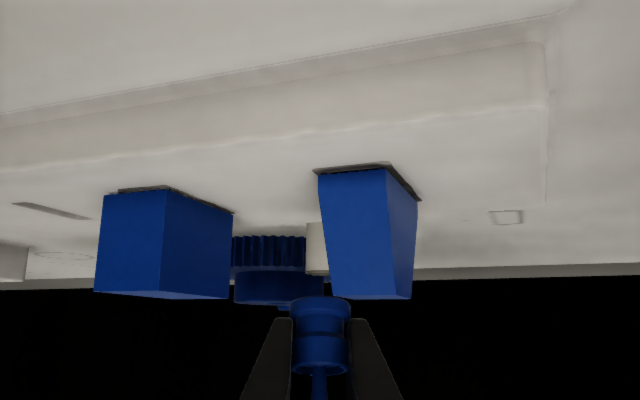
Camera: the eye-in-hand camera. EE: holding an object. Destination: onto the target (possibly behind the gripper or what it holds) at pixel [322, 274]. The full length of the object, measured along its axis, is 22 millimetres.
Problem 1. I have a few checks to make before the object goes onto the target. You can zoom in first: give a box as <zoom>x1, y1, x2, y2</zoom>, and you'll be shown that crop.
<zoom>230, 190, 440, 400</zoom>
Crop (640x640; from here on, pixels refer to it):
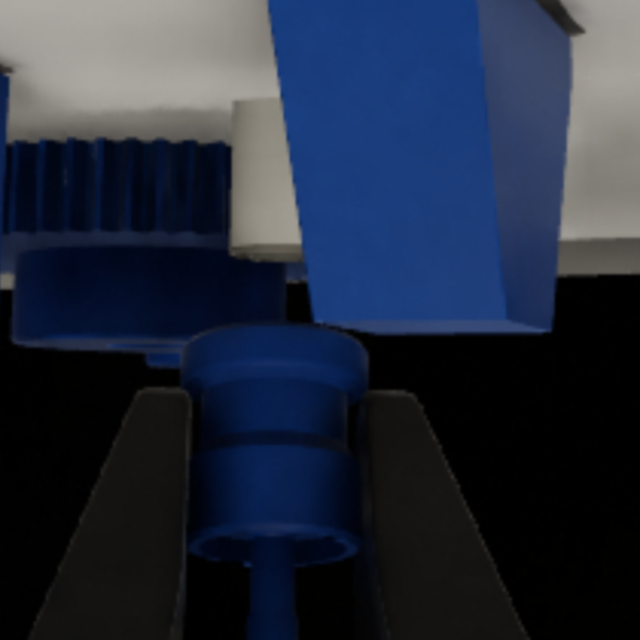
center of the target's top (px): (281, 257)
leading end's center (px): (274, 349)
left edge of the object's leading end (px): (181, 349)
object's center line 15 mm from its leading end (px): (272, 547)
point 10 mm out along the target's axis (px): (280, 385)
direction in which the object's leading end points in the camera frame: [0.01, -0.87, 0.48]
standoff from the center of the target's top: 7.4 mm
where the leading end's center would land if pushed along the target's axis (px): (275, 255)

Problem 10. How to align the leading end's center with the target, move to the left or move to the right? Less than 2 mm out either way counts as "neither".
neither

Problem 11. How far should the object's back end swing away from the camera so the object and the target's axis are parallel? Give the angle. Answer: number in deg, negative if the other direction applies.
15.4

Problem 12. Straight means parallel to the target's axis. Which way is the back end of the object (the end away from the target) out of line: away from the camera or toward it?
Toward it

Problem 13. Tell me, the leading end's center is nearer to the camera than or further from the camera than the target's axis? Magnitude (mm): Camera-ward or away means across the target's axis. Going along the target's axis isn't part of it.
Can't tell exactly from this view: somewhere between 6.0 mm nearer and 5.0 mm further. I'd look again from closer, or from another side.
